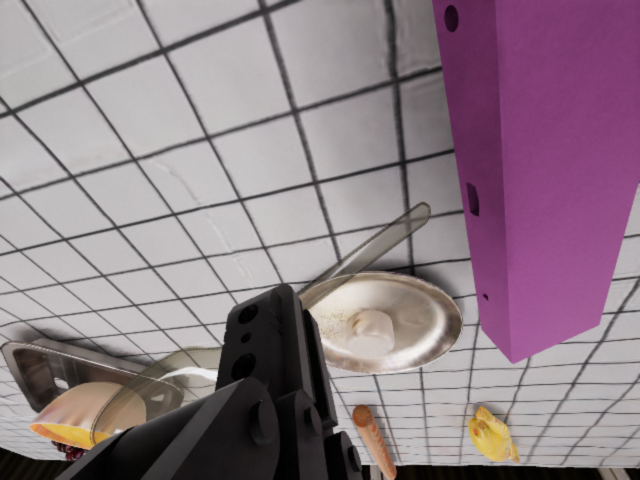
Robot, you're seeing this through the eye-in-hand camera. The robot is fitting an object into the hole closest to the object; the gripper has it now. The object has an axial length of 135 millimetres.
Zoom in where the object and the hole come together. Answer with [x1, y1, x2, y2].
[320, 110, 500, 290]
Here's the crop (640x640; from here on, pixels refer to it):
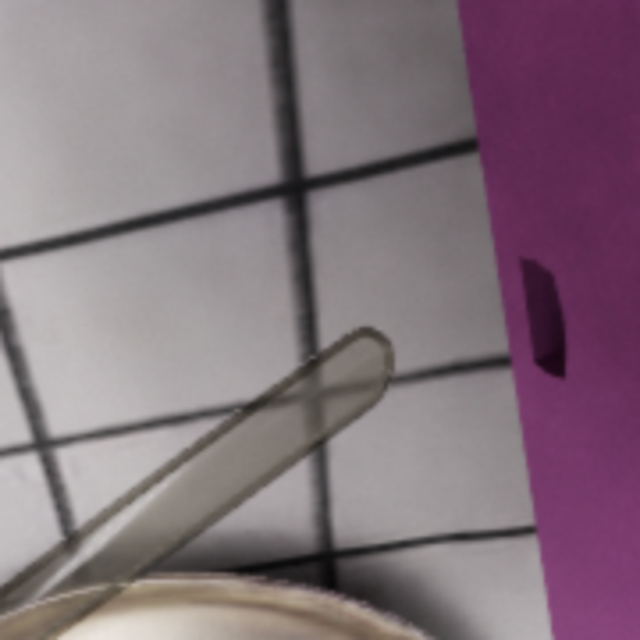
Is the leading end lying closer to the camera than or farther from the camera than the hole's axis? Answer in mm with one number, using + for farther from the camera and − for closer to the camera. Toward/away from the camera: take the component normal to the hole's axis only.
0
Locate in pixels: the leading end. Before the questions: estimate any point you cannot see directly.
(392, 348)
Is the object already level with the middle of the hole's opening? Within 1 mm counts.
No
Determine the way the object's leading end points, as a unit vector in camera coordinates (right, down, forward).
[0.81, -0.56, 0.14]
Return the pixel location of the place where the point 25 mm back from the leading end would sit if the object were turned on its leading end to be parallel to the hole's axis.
(184, 452)
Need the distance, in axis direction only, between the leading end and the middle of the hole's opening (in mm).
15
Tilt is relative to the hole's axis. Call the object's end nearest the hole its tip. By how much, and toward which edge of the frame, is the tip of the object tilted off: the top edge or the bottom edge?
9° toward the top edge
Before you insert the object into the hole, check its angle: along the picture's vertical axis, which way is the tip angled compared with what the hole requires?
Up
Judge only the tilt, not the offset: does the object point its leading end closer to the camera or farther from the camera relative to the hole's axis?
Farther
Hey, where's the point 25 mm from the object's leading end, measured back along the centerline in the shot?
(211, 479)
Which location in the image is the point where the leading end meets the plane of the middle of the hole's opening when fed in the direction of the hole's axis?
(521, 283)
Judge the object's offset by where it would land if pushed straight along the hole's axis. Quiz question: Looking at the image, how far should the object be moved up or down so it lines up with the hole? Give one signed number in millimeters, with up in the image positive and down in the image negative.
-5 mm
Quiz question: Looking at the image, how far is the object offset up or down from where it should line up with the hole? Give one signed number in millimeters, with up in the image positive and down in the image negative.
+5 mm
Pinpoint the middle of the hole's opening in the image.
(545, 321)
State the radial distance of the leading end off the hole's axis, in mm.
5
